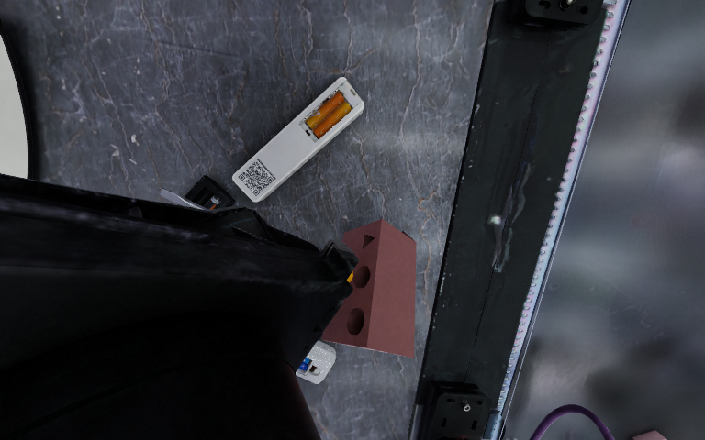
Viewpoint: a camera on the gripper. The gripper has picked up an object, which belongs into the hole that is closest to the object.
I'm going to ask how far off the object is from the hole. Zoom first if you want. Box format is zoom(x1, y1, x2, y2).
zoom(300, 240, 400, 340)
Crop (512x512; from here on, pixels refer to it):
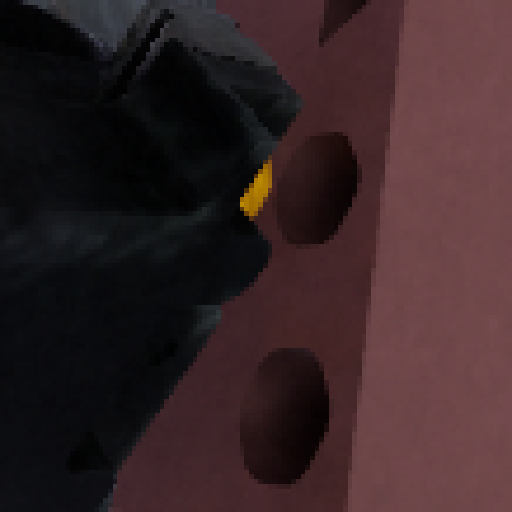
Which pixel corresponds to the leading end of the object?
(258, 193)
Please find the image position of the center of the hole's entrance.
(315, 188)
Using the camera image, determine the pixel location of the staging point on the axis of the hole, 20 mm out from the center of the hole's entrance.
(217, 144)
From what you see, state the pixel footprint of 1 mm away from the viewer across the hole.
4.3
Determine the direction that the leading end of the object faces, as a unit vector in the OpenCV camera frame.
[0.81, 0.47, 0.36]
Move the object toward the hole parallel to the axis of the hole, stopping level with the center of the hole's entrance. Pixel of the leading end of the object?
(281, 202)
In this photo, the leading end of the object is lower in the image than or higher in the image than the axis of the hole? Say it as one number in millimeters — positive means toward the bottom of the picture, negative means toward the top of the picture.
4.1
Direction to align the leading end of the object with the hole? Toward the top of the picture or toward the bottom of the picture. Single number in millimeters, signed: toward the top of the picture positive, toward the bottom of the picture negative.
4.1
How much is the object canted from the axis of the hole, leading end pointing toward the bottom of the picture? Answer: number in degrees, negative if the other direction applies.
1
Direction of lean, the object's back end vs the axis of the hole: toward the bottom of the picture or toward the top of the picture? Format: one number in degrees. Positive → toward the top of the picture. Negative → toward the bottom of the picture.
1
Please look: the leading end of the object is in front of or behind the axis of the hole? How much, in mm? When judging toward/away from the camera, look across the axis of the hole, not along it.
6.4 mm behind
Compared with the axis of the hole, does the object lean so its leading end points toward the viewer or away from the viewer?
Toward
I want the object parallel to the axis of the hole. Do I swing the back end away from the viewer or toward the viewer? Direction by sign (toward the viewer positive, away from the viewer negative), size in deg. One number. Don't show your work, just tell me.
11
